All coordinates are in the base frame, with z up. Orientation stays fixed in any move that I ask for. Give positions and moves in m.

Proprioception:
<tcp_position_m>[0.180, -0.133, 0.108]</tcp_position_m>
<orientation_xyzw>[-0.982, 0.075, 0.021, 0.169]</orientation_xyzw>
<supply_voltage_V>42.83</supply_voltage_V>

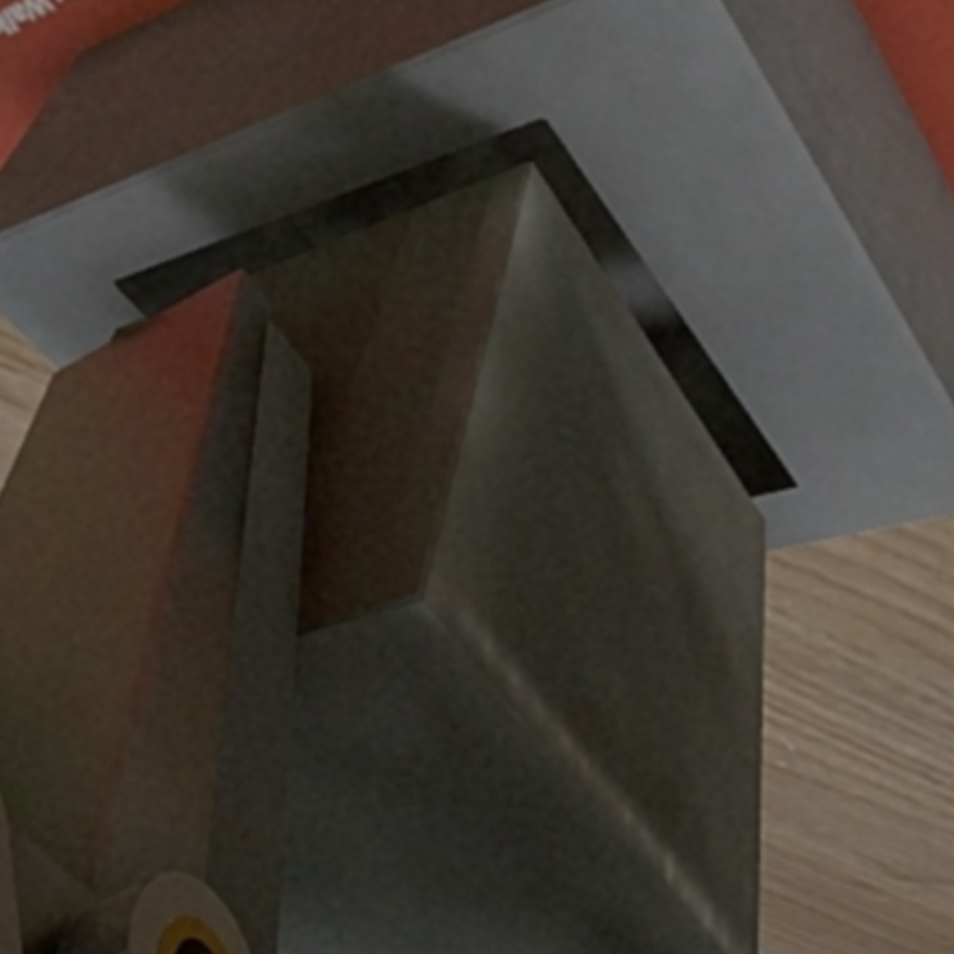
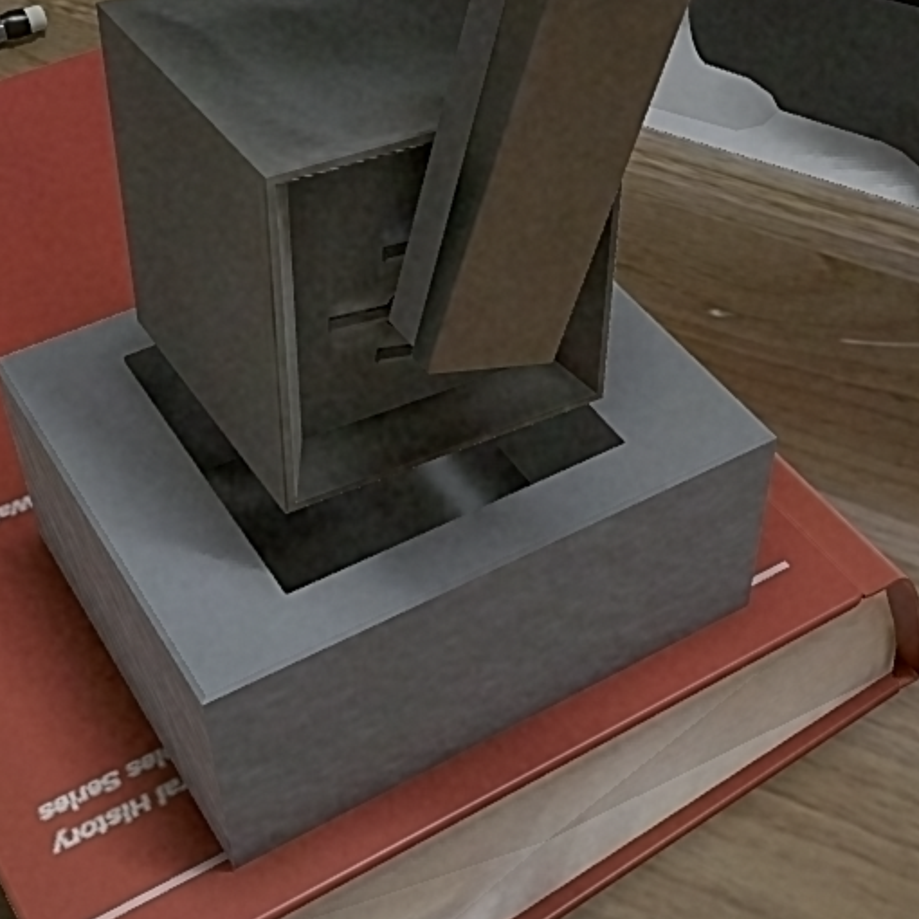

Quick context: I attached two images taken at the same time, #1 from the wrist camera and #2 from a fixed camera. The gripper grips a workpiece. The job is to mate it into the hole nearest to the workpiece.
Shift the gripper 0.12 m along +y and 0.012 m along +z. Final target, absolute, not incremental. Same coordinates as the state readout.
[0.180, -0.013, 0.120]
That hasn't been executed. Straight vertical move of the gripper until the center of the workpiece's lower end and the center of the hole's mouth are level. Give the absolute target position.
[0.180, -0.133, 0.100]
